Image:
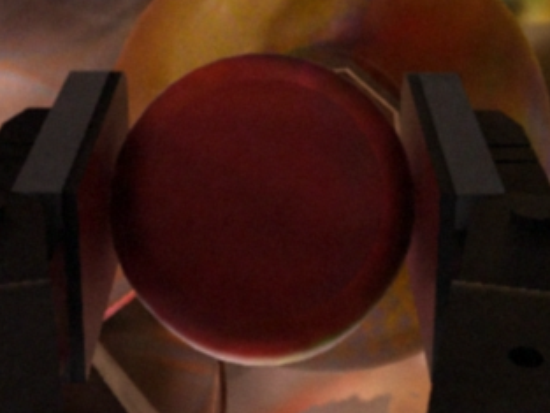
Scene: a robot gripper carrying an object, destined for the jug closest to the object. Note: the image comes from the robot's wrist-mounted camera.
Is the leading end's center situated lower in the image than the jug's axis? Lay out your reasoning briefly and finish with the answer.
Leading end at (263,224), jug at (319,153)
Gap along the axis ≈ 25.6 mm
Pushed straight on, it lands at (274,208)
Its miss has a component of 54.9 px toward the bottom of the picture
Scale that way ≈ 6.62 px/mm
Offset = 54.9 / 6.62 = 8.3 mm
Answer: yes

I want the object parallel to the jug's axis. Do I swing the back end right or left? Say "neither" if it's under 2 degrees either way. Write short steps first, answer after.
Leading end at (263,224)
20 mm back along its center line: (264,198)
If it were straight, that would be at (252,241)
The difference has a component of 10.6 px right
At about 8.64 px/mm, that's 10.6 / 8.64 = 1.2 mm
Its back end leans asin(1.2 / 20) = 3° that way, so its leading end points left
Answer: left

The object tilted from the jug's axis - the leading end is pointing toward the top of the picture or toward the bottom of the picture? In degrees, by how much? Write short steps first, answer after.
Leading end at (263,224)
20 mm back along its center line: (264,198)
If it were straight, that would be at (252,241)
The difference has a component of 42.0 px toward the top of the picture
At about 8.77 px/mm, that's 42.0 / 8.77 = 4.8 mm
Its back end leans asin(4.8 / 20) = 14° that way, so its leading end points toward the bottom of the picture
Answer: down, 14 degrees

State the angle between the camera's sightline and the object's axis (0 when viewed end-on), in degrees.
8 degrees
